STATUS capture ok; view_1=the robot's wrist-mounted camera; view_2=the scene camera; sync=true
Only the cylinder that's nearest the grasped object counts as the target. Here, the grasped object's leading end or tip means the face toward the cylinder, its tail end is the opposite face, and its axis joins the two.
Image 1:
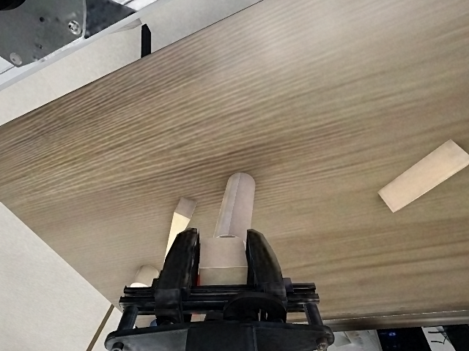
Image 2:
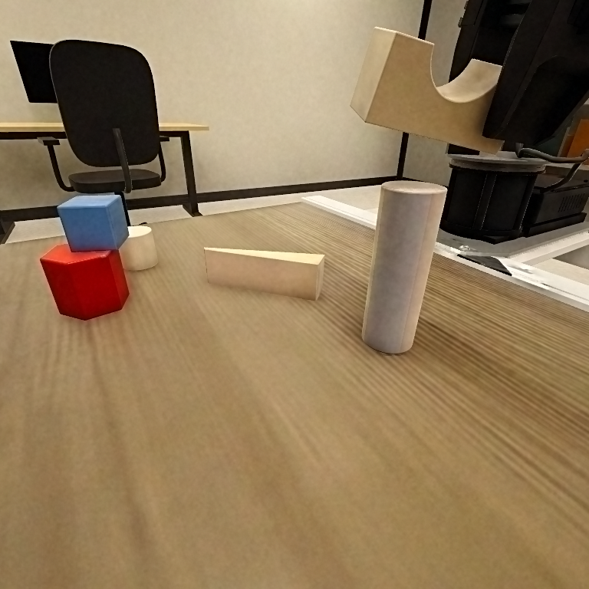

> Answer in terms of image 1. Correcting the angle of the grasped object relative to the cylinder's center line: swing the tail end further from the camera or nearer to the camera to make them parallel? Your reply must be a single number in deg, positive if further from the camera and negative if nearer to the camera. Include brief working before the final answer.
Leading end at (220, 272)
10 mm back along its center line: (221, 283)
If it were straight, that would be at (218, 285)
The difference has a component of 1.9 px nearer to the camera
At about 0.86 px/mm, that's 1.9 / 0.86 = 2.2 mm
Its tail end leans asin(2.2 / 10) = 13° that way, so its leading end points further from the camera
=> 13
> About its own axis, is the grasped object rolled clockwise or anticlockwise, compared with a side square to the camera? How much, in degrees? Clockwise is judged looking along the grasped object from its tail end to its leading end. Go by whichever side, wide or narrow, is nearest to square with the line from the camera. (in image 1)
4 degrees clockwise
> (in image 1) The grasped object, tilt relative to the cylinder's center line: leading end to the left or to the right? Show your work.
Leading end at (220, 272)
10 mm back along its center line: (221, 283)
If it were straight, that would be at (218, 285)
The difference has a component of 2.8 px to the right
At about 1.45 px/mm, that's 2.8 / 1.45 = 1.9 mm
Its tail end leans asin(1.9 / 10) = 11° that way, so its leading end points to the left
=> Left
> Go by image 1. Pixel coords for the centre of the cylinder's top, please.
(229, 248)
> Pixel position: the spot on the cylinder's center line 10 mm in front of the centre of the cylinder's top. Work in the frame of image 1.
(227, 258)
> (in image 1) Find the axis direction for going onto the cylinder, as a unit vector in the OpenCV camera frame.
[0.14, -0.55, 0.83]
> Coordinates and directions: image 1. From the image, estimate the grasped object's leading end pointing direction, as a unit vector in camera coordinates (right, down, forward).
[-0.09, -0.39, 0.92]
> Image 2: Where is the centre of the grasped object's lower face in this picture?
(420, 129)
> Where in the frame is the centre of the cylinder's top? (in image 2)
(413, 185)
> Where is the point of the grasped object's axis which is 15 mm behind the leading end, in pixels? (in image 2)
(437, 92)
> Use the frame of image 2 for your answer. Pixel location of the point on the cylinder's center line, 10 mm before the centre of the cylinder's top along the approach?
(417, 162)
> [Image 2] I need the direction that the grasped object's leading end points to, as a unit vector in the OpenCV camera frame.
[-0.23, 0.75, 0.62]
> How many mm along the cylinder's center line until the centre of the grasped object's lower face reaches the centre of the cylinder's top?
23.3 mm
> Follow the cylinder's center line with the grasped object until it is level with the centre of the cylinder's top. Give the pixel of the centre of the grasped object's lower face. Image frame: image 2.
(411, 184)
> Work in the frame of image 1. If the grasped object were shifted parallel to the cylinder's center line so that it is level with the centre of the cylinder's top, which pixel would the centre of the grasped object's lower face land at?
(225, 248)
